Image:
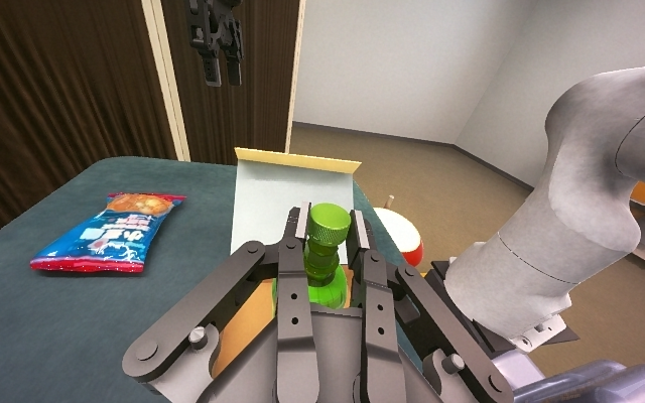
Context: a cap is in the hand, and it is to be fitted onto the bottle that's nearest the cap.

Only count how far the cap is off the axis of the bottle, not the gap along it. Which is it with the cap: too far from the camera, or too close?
Too far from the camera, 1.7 mm.
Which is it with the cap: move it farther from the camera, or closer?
Move it closer to the camera, 1.7 mm.
